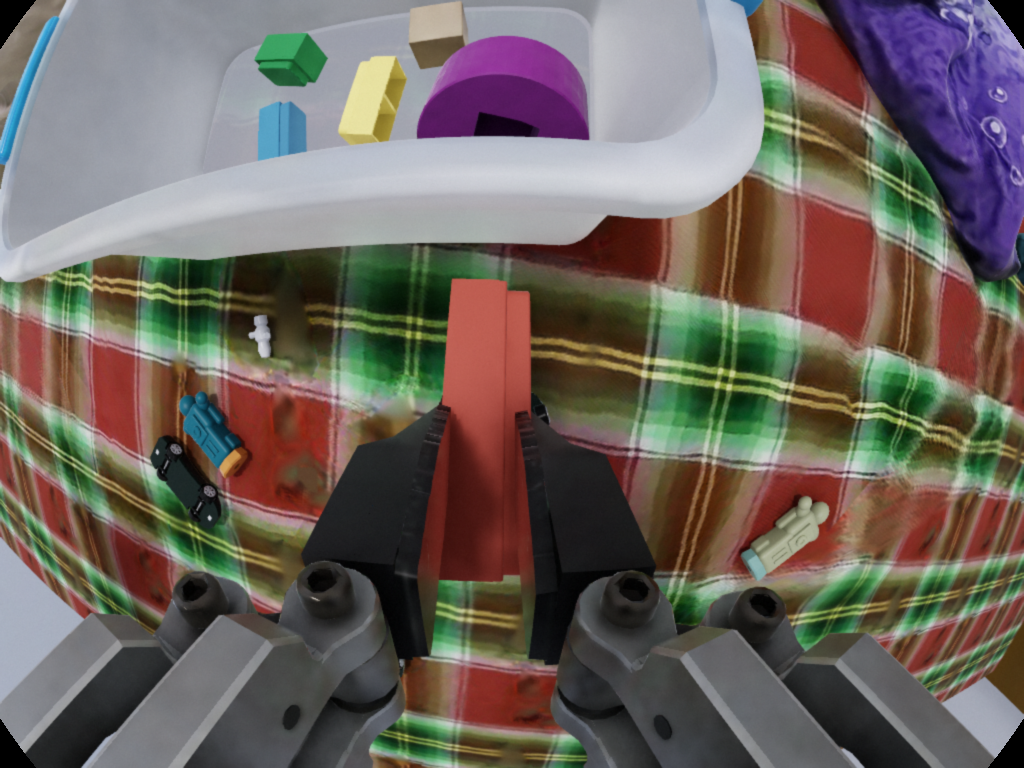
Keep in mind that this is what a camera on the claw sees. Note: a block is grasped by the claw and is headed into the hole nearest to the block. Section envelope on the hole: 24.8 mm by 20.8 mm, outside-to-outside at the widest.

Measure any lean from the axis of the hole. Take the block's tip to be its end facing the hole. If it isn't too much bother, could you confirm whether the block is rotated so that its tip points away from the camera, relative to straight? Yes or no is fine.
Yes

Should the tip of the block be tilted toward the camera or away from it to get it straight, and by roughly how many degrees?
Toward the camera, 2°

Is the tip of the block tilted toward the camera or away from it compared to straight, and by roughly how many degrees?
Away from the camera, 2°

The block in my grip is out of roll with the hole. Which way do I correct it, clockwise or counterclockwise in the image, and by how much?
Clockwise, by 11°.

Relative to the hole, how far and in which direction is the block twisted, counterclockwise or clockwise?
It's twisted 11° counterclockwise.

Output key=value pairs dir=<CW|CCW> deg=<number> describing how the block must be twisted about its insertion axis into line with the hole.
dir=CW deg=11

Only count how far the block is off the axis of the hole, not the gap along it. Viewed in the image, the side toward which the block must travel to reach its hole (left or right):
Left

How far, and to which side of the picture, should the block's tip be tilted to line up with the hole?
4° to the right

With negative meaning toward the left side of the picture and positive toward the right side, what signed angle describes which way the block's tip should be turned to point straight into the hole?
+4°
